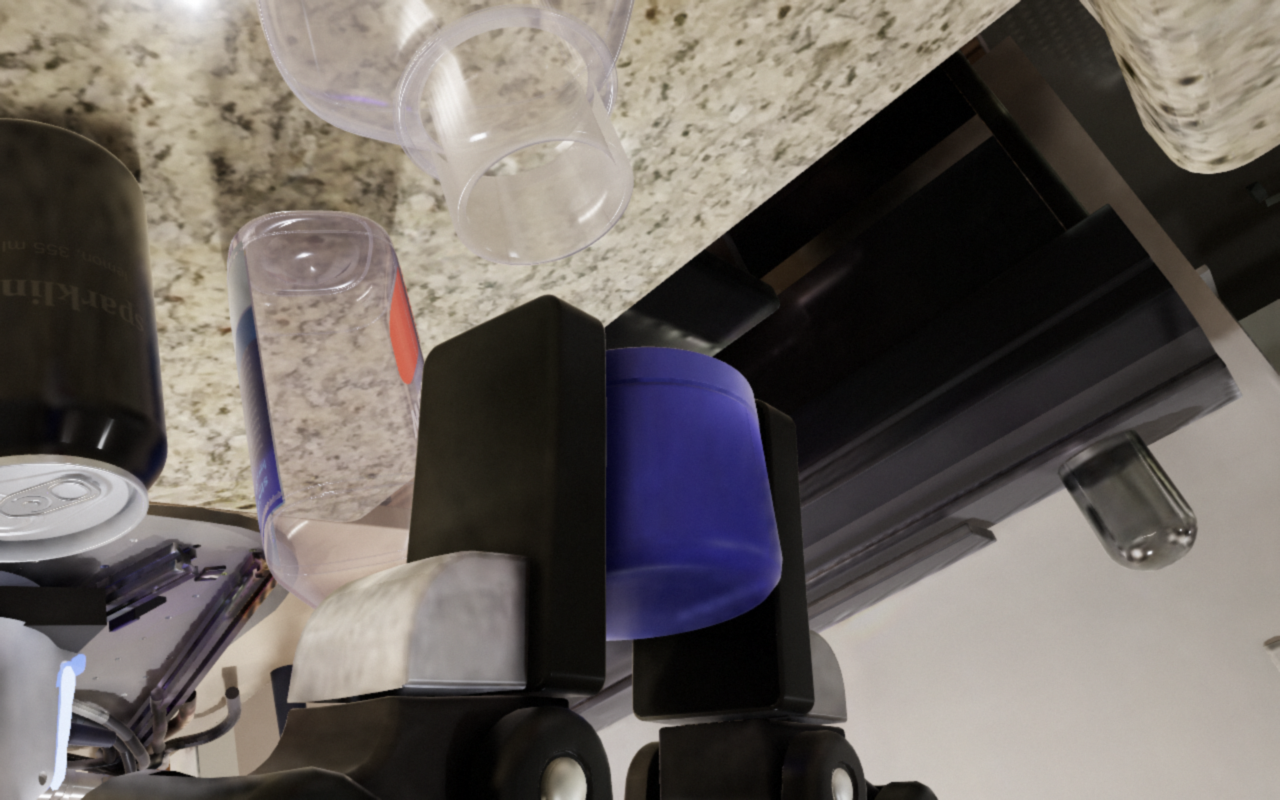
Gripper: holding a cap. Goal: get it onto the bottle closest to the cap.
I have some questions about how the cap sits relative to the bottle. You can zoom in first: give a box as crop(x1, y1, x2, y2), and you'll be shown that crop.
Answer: crop(170, 0, 960, 790)
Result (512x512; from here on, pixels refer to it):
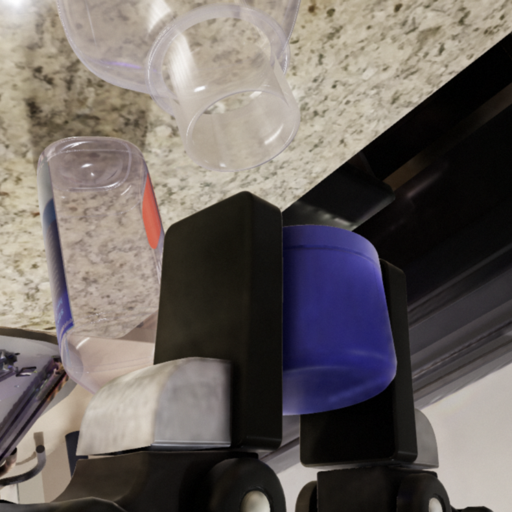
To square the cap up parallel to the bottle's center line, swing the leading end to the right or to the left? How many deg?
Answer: 12° left
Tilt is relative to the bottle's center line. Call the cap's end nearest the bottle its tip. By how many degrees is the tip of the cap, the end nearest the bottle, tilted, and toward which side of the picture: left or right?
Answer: 12° to the right
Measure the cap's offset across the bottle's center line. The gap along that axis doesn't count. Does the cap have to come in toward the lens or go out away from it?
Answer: in
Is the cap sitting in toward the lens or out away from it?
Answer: out
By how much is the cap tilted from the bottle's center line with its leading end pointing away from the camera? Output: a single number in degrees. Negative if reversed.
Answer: 2
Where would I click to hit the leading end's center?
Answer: [295, 269]
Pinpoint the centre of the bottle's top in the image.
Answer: [243, 131]
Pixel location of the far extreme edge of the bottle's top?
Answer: [256, 167]
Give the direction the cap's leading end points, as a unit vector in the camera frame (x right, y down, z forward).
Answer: [-0.11, -0.86, 0.49]
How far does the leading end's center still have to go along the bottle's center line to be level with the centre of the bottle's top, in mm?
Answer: 33.6 mm
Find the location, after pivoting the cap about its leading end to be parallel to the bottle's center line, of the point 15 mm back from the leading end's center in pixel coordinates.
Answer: [322, 342]
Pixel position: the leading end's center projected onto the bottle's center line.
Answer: [293, 266]
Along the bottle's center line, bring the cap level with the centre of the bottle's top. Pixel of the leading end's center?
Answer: [245, 136]
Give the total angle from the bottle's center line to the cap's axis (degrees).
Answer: 12
